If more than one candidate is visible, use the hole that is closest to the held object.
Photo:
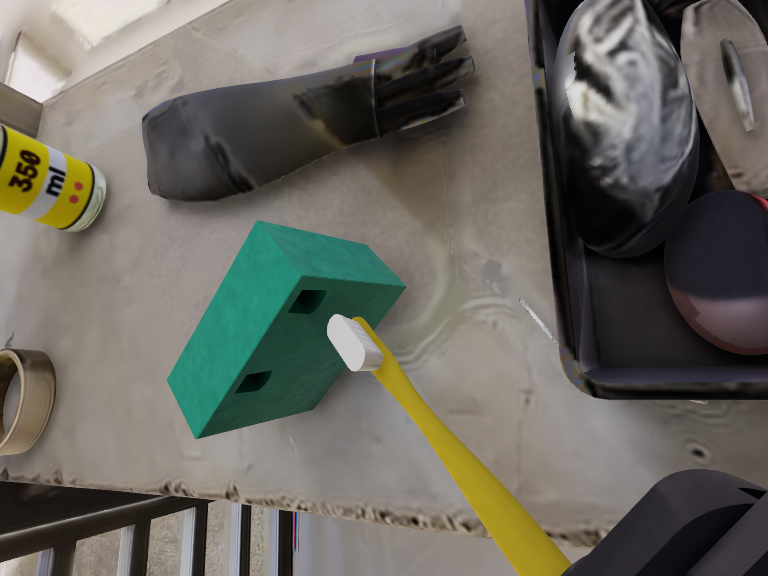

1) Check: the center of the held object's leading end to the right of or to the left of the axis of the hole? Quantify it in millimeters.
right, 5.9 mm

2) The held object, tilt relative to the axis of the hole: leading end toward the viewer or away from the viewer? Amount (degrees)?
away, 19°
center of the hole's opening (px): (308, 301)
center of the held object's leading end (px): (342, 321)
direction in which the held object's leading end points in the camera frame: [-0.48, -0.50, 0.72]
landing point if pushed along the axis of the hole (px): (319, 294)
